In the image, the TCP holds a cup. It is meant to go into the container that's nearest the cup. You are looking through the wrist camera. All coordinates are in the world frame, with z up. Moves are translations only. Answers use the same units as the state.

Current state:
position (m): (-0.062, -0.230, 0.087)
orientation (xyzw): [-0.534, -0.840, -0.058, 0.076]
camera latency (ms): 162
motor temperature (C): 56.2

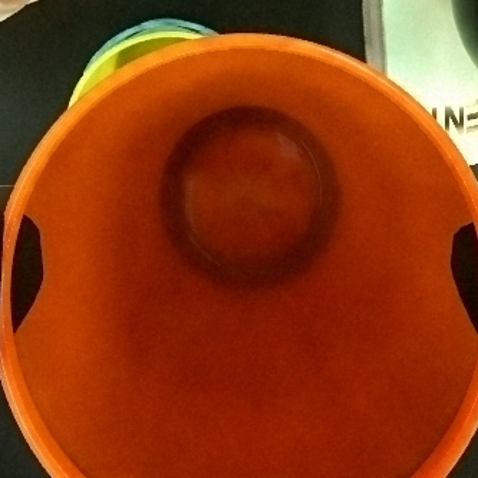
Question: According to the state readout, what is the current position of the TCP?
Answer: (-0.062, -0.230, 0.087)
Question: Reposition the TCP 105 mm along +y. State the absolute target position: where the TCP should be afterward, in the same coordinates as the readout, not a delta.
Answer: (-0.062, -0.125, 0.087)
